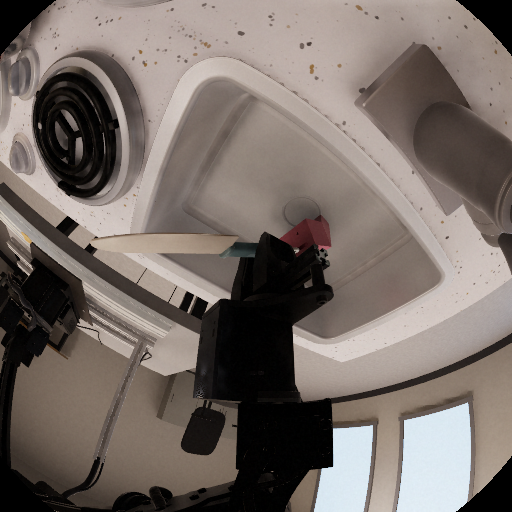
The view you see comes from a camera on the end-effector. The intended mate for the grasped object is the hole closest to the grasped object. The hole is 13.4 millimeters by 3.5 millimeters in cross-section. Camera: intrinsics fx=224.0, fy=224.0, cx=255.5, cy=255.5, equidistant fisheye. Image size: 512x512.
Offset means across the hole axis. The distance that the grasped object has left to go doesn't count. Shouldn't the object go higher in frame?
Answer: Yes
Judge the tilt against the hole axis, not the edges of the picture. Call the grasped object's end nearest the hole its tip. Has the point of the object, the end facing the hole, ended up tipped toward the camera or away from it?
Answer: Away from it
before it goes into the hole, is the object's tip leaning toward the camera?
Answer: no
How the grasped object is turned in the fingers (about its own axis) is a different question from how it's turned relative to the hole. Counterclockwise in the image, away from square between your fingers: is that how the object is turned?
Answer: No
